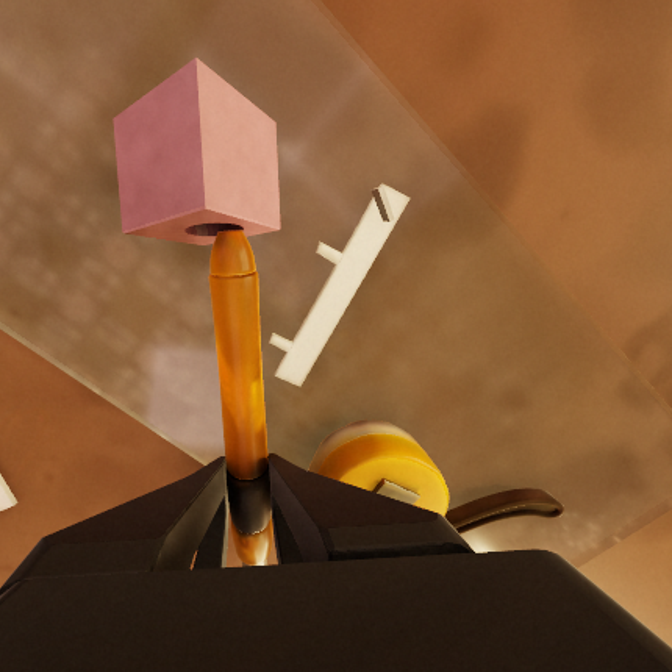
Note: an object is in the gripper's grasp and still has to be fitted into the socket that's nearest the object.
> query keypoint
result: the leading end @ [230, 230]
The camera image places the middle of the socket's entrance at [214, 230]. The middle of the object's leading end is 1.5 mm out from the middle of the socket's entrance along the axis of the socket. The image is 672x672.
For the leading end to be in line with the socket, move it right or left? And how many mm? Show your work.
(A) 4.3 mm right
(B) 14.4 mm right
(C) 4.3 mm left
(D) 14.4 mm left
Leading end at [230, 230], socket at [214, 230]
Gap along the axis ≈ 1.5 mm
Pushed straight in, it lands at [229, 225]
Its miss has a component of 15.6 px right
Scale that way ≈ 3.67 px/mm
Offset = 15.6 / 3.67 = 4.3 mm
Answer: C

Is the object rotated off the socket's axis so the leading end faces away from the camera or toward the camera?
Toward

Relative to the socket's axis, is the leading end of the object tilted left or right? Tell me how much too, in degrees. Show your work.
Leading end at [230, 230]
50 mm back along its center line: [242, 394]
If it were straight, that would be at [240, 414]
The difference has a component of 4.0 px right
At about 3.36 px/mm, that's 4.0 / 3.36 = 1.2 mm
Its rear end leans asin(1.2 / 50) = 1° that way, so its leading end points left
Answer: Left, 1°

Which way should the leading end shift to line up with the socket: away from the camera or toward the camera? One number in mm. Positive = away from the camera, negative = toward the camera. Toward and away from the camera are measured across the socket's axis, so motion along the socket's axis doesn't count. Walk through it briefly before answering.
Leading end at [230, 230], socket at [214, 230]
Gap along the axis ≈ 1.5 mm
Pushed straight in, it lands at [229, 225]
Its miss has a component of 4.6 px toward the camera
Scale that way ≈ 0.86 px/mm
Offset = 4.6 / 0.86 = 5.3 mm
Answer: 5.3
